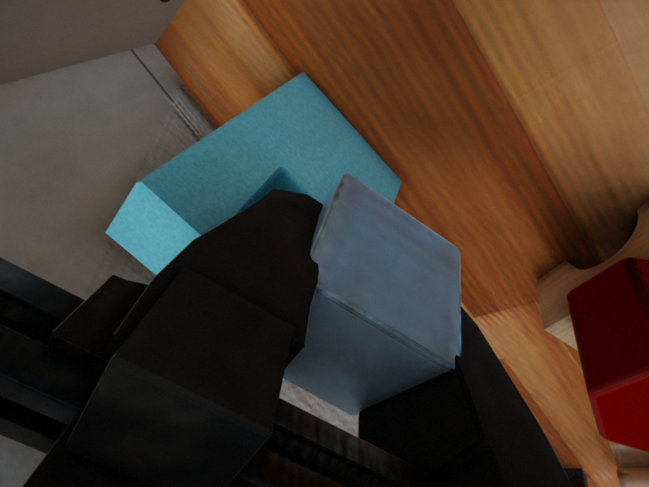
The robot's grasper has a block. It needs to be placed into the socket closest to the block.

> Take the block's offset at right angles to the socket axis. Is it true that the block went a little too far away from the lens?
No
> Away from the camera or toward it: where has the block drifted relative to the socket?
Toward it
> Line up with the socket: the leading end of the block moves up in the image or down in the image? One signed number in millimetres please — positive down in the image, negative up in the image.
-22
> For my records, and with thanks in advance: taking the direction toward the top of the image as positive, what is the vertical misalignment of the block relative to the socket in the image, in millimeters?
-22 mm
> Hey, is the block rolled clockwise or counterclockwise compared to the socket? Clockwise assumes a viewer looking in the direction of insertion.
counterclockwise
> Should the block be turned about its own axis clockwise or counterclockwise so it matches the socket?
clockwise
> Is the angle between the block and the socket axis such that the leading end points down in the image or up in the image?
down
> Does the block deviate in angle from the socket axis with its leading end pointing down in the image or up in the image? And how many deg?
down, 9 degrees
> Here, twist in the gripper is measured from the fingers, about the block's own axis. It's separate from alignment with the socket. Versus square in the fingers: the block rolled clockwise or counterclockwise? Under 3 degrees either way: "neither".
neither
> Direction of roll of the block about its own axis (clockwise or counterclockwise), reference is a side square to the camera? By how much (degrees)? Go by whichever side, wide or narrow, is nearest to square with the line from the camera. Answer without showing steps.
counterclockwise, 27 degrees
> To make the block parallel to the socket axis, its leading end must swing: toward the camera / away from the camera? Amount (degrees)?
toward, 5 degrees
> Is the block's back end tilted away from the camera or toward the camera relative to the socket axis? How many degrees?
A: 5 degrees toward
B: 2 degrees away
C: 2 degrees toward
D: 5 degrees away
A
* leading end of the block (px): (316, 327)
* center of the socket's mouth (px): (300, 231)
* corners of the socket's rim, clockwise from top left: (281, 164), (354, 239), (322, 310), (226, 222)
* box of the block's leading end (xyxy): [230, 249, 378, 420]
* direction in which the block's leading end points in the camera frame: [-0.50, 0.54, 0.68]
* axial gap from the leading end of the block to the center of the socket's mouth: 4 mm
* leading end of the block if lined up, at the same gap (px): (310, 224)
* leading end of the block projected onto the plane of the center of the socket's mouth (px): (304, 333)
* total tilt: 11 degrees
